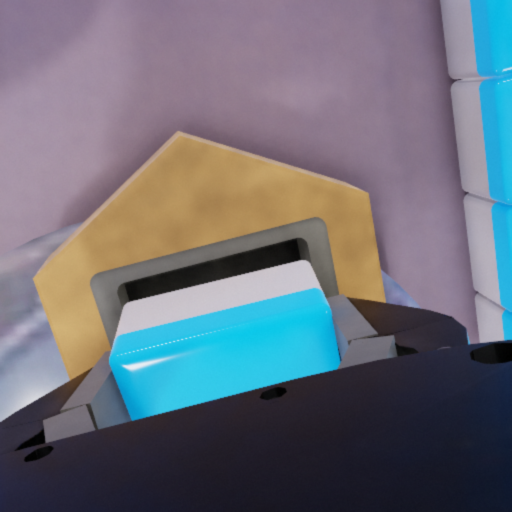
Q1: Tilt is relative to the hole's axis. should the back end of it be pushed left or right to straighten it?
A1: right

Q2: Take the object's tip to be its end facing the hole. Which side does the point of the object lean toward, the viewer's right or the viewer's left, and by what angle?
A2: The viewer's right, 5°

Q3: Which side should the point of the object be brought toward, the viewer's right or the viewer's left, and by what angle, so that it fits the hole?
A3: The viewer's left, 5°

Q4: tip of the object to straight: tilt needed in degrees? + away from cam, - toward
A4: +6°

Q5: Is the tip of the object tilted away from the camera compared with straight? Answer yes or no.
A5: no
